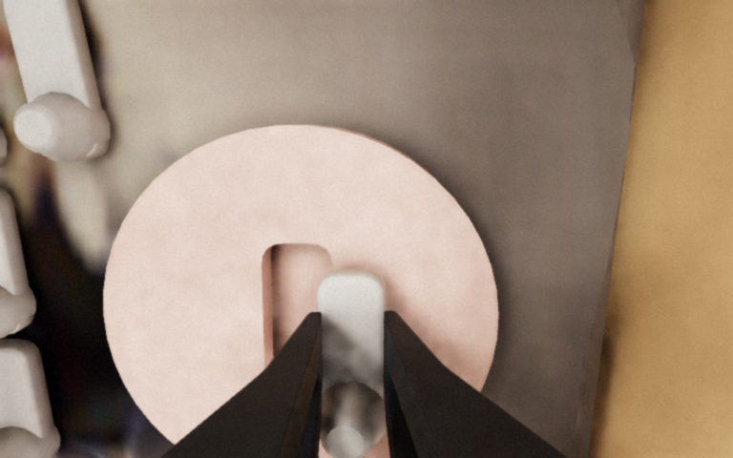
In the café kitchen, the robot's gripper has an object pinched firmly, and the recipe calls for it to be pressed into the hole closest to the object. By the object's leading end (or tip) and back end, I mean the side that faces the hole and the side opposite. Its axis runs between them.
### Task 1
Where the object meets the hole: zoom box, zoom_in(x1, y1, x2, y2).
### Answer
zoom_in(170, 128, 500, 458)
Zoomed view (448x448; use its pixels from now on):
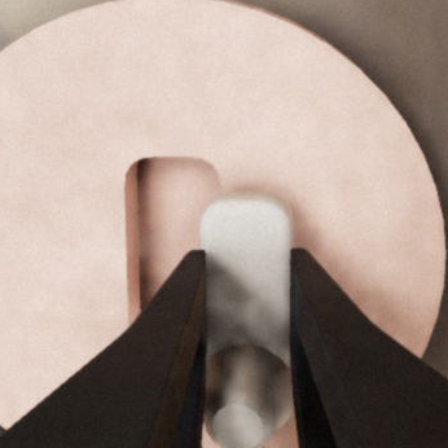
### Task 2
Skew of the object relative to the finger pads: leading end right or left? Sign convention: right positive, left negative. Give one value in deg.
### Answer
9
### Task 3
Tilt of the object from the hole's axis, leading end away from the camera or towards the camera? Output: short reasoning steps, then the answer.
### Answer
Leading end at (251, 303)
10 mm back along its center line: (243, 328)
If it were straight, that would be at (249, 330)
The difference has a component of 1.3 px towards the camera
At about 4.96 px/mm, that's 1.3 / 4.96 = 0.3 mm
Its back end leans asin(0.3 / 10) = 2° that way, so its leading end points away from the camera
So: Away
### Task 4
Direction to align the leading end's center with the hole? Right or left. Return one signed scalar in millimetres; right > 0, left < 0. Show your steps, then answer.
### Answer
Leading end at (251, 303), hole at (176, 271)
Gap along the axis ≈ 5.8 mm
Pushed straight in, it lands at (252, 289)
Its miss has a component of 77.7 px right
Scale that way ≈ 4.86 px/mm
Offset = 77.7 / 4.86 = 16.0 mm
So: -16.0
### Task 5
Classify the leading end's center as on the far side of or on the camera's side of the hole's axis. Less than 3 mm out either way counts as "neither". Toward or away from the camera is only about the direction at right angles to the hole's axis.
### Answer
neither
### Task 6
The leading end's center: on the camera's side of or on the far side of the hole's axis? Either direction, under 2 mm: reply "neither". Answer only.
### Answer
neither
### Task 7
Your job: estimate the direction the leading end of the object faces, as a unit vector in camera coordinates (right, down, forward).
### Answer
[0.11, -0.18, 0.98]
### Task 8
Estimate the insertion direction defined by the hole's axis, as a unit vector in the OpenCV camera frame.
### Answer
[0.01, -0.23, 0.97]
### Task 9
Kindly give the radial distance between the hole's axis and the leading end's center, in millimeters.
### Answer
16.0
